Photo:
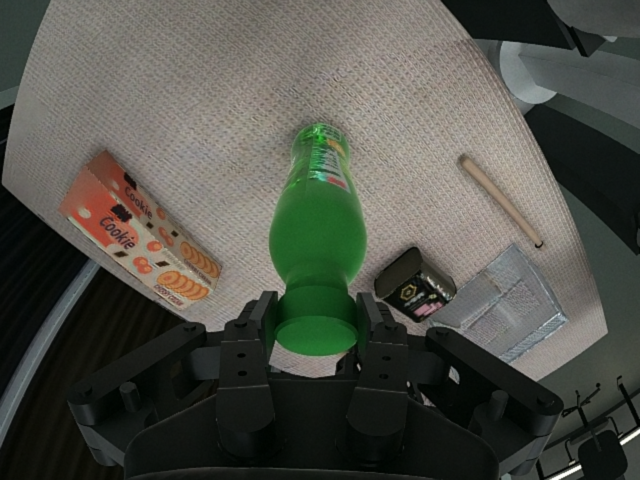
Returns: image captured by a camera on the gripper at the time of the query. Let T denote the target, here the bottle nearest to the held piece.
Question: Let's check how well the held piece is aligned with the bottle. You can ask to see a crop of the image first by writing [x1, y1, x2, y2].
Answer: [270, 230, 380, 340]
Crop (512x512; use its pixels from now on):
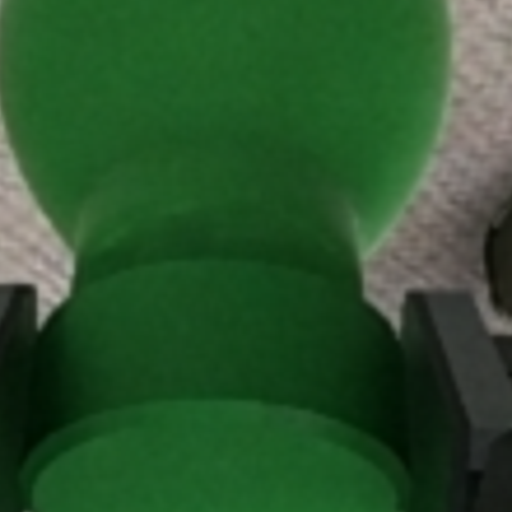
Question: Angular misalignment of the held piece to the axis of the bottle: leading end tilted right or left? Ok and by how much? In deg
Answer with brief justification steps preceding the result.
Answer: Leading end at (218, 369)
10 mm back along its center line: (216, 449)
If it were straight, that would be at (216, 440)
The difference has a component of 0.0 px left
At about 9.69 px/mm, that's 0.0 / 9.69 = 0.0 mm
Its back end leans asin(0.0 / 10) = 0° that way
Answer: 0 deg
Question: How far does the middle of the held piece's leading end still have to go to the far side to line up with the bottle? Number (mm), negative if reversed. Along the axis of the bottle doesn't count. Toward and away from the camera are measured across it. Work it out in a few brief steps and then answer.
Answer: Leading end at (218, 369), bottle at (216, 322)
Gap along the axis ≈ 10.3 mm
Pushed straight on, it lands at (220, 302)
Its miss has a component of 19.9 px to the near side
Scale that way ≈ 6.17 px/mm
Offset = 19.9 / 6.17 = 3.2 mm
Answer: 3.2
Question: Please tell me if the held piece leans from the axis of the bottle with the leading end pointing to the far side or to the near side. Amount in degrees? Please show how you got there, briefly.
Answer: Leading end at (218, 369)
10 mm back along its center line: (216, 449)
If it were straight, that would be at (216, 440)
The difference has a component of 10.4 px to the far side
At about 6.1 px/mm, that's 10.4 / 6.1 = 1.7 mm
Its back end leans asin(1.7 / 10) = 10° that way, so its leading end points to the near side
Answer: 10 deg to the near side
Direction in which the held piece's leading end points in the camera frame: [0.02, -0.71, 0.71]
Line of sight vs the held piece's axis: 57 deg
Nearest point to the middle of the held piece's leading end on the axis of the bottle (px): (214, 389)
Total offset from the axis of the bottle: 3.2 mm
